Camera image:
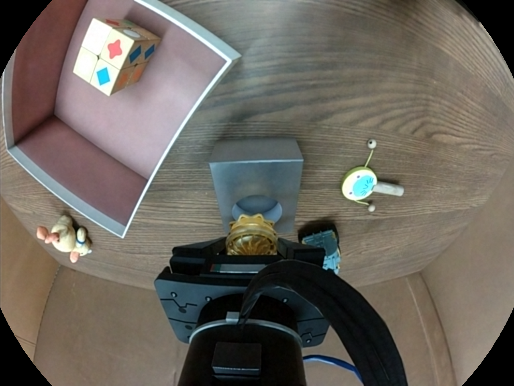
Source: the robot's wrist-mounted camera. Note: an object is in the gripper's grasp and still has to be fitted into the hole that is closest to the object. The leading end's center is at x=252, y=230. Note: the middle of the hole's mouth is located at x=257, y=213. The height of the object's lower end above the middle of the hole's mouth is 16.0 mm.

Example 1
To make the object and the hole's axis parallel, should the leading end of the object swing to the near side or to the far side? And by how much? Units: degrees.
5° to the near side
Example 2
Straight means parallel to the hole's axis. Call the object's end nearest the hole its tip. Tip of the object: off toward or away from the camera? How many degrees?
Away, 5°
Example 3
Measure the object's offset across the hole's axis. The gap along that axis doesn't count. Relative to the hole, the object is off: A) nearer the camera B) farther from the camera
B
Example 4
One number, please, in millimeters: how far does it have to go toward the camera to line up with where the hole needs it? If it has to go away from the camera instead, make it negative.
+9.7 mm
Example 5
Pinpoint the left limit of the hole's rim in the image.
x=232, y=213
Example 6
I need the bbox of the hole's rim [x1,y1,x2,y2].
[232, 194, 281, 228]
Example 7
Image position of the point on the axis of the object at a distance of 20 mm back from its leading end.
x=252, y=245
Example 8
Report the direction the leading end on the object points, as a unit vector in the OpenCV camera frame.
[-0.01, -0.60, 0.80]
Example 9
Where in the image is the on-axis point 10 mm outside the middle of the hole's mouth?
x=257, y=220
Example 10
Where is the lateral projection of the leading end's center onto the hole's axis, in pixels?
x=257, y=224
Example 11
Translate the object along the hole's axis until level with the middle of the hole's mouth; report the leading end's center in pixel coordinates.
x=252, y=219
